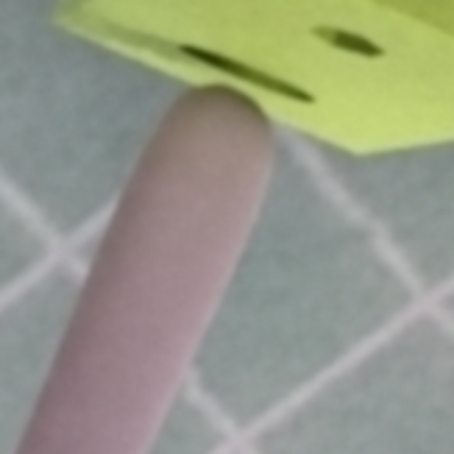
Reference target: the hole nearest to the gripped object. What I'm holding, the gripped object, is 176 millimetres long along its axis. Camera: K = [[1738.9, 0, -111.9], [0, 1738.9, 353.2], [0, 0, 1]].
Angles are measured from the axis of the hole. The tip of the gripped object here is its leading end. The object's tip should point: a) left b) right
a
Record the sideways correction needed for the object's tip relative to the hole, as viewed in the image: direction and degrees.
Left, 3°
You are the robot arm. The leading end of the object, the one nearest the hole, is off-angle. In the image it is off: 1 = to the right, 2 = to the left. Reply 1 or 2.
1
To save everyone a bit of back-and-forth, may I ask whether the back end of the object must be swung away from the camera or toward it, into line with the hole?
Away
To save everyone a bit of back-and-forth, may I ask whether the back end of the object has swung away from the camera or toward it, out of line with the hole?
Toward
